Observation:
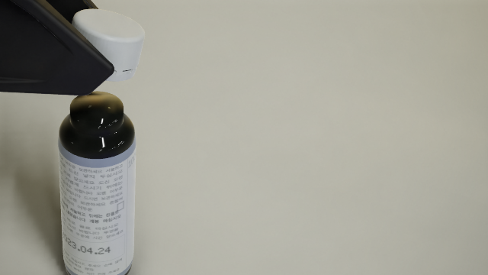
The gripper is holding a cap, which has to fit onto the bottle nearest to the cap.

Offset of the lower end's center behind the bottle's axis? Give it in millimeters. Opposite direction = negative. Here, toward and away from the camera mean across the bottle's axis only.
3

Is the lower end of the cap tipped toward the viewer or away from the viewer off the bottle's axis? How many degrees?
Toward, 11°

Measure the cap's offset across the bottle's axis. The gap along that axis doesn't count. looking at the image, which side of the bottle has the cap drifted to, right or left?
right

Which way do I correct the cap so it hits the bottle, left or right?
left

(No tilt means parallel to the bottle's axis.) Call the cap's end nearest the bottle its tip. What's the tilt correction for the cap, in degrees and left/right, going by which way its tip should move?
13° right

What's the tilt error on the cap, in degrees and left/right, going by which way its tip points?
13° left

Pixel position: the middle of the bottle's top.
(96, 106)

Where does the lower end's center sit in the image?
(100, 64)

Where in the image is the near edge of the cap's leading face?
(101, 80)

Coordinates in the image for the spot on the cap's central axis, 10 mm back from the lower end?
(107, 34)

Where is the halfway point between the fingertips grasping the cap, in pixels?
(105, 69)

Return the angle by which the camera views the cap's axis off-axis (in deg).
66°

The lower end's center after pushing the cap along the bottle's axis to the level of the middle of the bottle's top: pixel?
(100, 100)

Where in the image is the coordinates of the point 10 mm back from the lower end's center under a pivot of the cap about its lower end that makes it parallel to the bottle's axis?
(99, 36)

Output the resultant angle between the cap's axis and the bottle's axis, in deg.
17°
